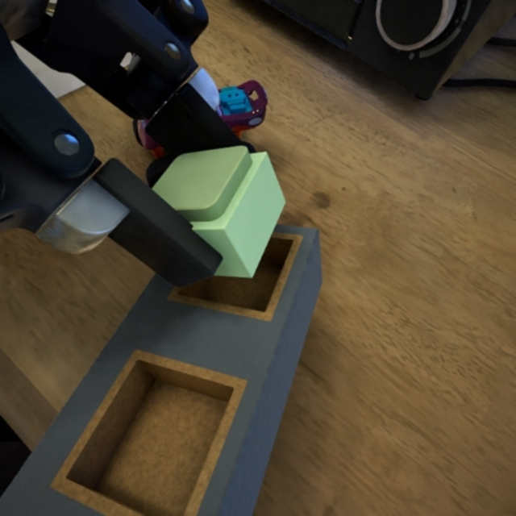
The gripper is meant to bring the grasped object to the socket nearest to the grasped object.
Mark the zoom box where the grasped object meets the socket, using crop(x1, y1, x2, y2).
crop(120, 100, 370, 350)
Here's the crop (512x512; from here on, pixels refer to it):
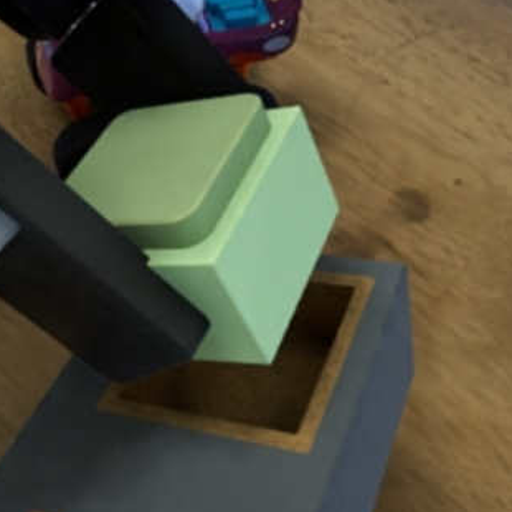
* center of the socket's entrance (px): [240, 340]
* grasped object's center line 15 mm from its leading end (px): [177, 207]
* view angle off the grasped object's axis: 53°
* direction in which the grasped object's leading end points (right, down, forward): [0.35, 0.65, 0.67]
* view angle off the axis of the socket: 44°
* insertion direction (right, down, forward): [0.18, 0.68, 0.71]
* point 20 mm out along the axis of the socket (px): [211, 253]
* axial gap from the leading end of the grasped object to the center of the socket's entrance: 15 mm
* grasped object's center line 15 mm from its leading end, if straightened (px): [194, 204]
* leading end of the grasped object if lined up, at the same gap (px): [220, 278]
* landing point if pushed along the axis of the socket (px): [239, 342]
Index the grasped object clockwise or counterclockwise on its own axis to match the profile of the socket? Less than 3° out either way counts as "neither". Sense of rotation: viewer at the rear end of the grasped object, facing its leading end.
neither
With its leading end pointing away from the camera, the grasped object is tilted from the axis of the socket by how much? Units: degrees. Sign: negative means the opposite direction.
-3
